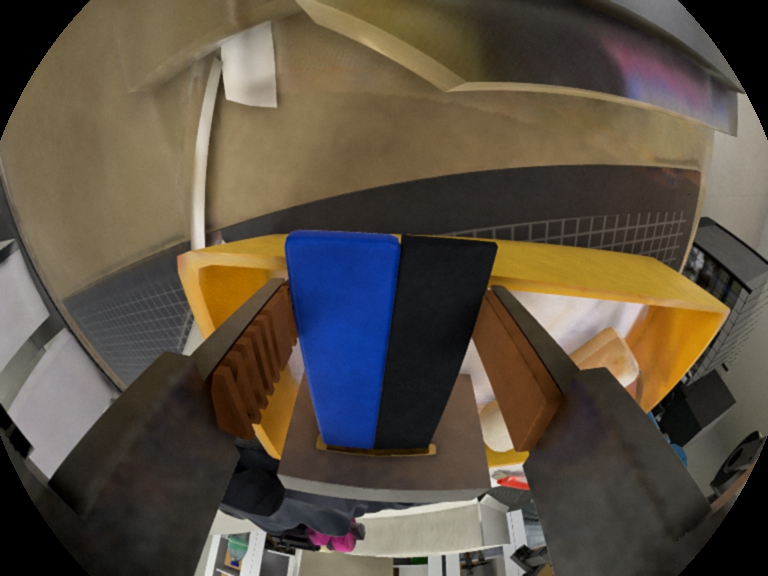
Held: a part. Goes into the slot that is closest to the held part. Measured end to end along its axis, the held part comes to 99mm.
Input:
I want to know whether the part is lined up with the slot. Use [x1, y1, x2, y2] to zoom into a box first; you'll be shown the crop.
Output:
[200, 120, 590, 510]
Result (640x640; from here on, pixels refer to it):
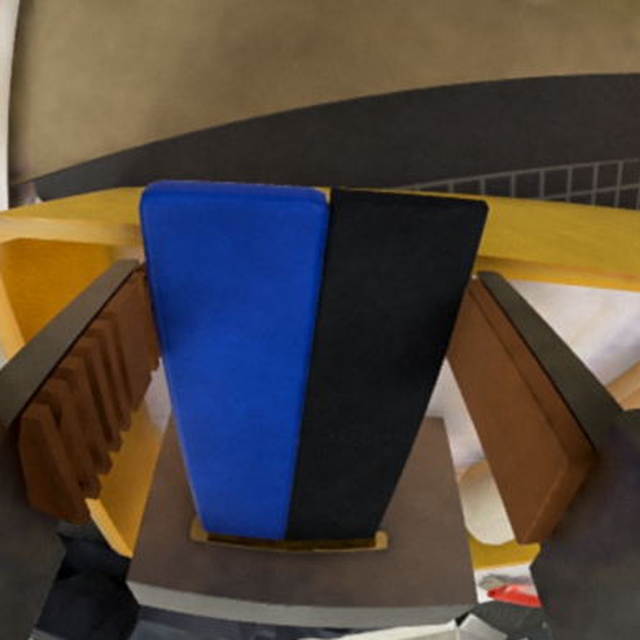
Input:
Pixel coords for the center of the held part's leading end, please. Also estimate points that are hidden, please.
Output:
(290, 533)
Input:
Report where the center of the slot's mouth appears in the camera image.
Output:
(291, 539)
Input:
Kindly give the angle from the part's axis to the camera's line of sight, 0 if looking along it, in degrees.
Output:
24
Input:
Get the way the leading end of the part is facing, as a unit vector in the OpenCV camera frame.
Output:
[-0.07, 0.82, 0.57]
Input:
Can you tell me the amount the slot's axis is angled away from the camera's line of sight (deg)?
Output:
24
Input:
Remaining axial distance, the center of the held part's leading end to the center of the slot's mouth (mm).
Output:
4.4 mm
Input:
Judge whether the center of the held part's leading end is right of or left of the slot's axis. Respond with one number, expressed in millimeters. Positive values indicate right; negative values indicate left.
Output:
-0.8
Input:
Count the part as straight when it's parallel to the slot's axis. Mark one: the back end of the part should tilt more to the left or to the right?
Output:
right
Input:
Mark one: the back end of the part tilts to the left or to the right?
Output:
left
